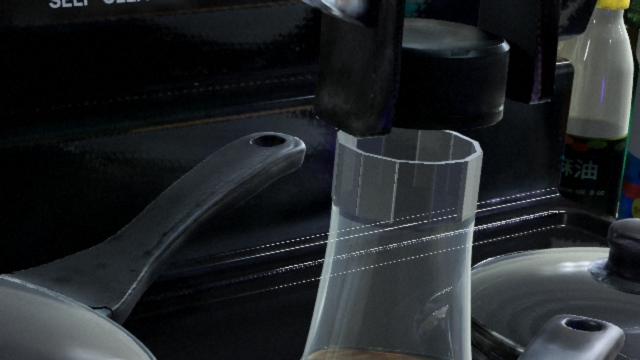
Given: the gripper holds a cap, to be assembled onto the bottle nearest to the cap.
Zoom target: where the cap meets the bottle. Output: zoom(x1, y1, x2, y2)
zoom(290, 0, 570, 280)
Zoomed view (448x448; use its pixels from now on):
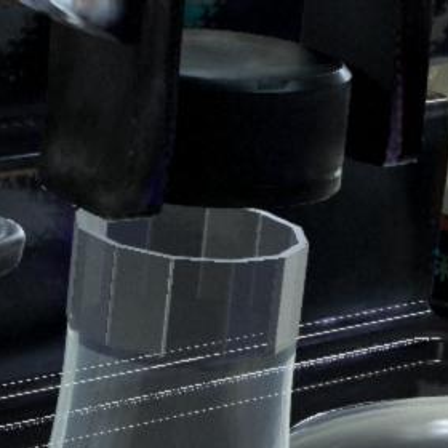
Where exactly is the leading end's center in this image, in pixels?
(202, 182)
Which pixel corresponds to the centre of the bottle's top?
(191, 227)
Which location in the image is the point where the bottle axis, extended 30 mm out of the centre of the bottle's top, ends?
(212, 27)
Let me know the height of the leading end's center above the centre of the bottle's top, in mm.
5.9 mm
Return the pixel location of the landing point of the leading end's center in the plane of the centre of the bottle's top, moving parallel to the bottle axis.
(198, 220)
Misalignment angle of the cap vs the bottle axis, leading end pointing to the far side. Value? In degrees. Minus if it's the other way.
0
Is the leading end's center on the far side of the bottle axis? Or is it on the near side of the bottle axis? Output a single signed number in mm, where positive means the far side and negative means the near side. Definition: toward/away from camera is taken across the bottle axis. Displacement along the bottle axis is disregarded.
4.4
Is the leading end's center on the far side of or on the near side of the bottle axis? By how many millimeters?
far side, 4.4 mm
